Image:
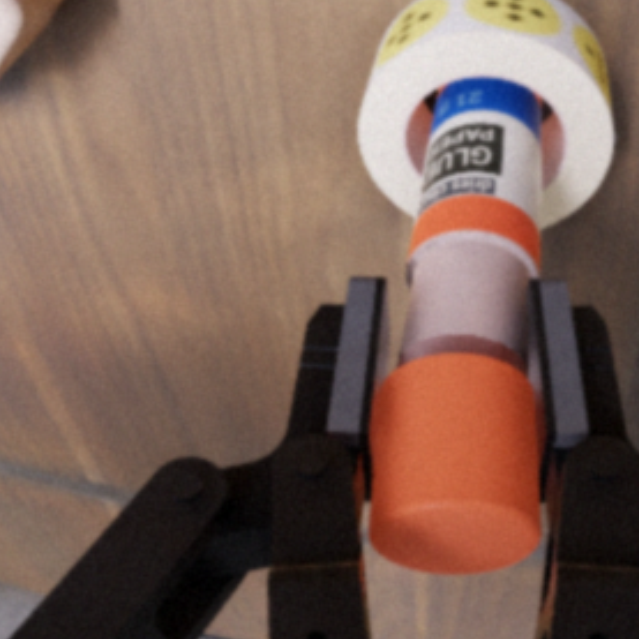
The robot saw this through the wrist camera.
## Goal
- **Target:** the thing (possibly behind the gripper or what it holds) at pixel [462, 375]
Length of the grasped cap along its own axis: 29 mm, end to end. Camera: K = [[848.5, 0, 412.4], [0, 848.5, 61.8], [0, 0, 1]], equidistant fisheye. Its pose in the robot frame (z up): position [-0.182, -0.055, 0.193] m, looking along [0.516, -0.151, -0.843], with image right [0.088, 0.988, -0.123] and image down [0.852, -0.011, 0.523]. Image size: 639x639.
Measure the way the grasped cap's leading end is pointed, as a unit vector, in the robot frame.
[-0.01, -0.08, -1.00]

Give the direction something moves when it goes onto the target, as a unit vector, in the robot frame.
[0.00, 0.00, -1.00]

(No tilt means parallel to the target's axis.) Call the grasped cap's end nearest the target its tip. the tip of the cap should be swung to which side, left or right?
right

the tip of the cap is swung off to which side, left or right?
left

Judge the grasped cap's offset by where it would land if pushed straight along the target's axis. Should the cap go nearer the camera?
No

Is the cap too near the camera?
Yes

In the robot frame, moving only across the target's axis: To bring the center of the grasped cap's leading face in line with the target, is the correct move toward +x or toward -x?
+x
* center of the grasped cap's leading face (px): [456, 399]
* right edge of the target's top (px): [528, 381]
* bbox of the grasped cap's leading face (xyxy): [379, 353, 533, 439]
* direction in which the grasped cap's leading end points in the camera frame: [0.04, -0.53, 0.85]
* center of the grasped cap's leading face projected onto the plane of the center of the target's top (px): [459, 369]
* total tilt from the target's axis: 5°
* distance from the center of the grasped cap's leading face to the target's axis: 2 mm
